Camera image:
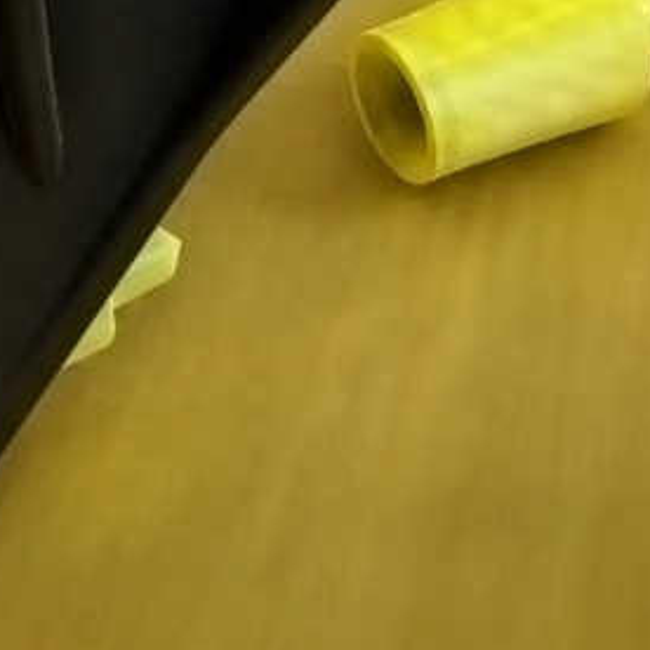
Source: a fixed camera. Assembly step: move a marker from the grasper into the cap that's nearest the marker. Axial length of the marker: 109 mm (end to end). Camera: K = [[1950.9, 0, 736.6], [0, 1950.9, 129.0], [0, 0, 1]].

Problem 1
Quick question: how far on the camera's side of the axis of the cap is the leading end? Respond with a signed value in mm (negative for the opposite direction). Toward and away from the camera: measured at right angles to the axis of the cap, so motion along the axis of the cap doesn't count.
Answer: +7
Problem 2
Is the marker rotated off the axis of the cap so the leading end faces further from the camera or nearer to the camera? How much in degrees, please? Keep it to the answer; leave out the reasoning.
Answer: Further, 1.2 degrees
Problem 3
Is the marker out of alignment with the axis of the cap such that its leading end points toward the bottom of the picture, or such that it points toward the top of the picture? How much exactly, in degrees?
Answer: Down, 0.1 degrees
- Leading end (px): [181, 240]
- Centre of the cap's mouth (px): [391, 109]
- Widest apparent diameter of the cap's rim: 132 px
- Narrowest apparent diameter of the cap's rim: 53 px
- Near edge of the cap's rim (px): [416, 98]
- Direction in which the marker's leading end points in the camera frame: [0.76, -0.35, 0.56]
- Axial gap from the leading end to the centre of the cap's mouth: 26 mm
